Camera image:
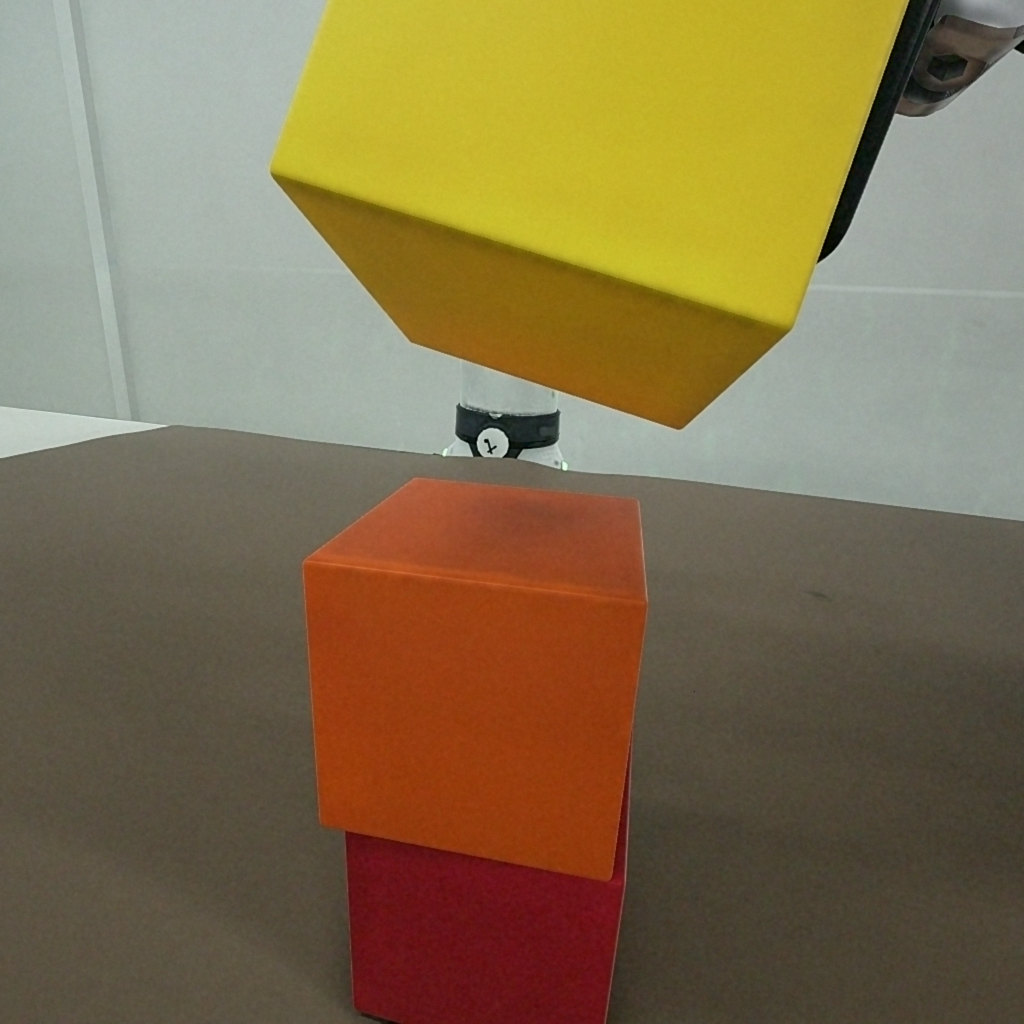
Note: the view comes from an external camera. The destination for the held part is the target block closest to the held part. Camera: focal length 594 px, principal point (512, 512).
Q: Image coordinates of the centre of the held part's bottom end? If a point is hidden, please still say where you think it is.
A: (532, 340)

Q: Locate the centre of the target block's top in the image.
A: (501, 522)

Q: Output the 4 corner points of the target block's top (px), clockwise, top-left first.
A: (296, 559), (412, 475), (640, 497), (651, 603)

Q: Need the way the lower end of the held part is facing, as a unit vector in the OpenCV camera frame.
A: [-0.33, 0.94, 0.00]

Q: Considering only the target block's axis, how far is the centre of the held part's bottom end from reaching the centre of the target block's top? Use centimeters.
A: 3.18 cm

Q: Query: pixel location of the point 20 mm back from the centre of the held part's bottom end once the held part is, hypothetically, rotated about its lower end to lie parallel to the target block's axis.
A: (543, 160)

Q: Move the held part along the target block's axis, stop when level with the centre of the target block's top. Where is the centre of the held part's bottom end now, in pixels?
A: (518, 570)

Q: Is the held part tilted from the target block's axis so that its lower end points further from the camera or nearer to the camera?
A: nearer

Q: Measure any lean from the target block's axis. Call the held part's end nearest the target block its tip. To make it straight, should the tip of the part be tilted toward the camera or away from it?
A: The tip should be tilted 18° away from the camera.

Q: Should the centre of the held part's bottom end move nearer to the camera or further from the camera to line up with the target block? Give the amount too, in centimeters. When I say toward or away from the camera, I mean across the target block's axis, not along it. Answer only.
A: further, 2.03 cm

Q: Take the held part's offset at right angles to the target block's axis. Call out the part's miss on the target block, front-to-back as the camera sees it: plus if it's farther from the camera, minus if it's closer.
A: -20.3 mm

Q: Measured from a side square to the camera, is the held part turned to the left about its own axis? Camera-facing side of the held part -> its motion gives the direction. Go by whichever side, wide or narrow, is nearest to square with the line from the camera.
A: yes

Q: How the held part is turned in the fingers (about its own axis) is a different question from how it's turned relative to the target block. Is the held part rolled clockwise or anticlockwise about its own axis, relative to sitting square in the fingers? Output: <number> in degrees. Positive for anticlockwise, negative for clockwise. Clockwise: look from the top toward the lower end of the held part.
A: -6

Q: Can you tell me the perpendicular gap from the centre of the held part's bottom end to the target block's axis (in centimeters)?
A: 2.05 cm
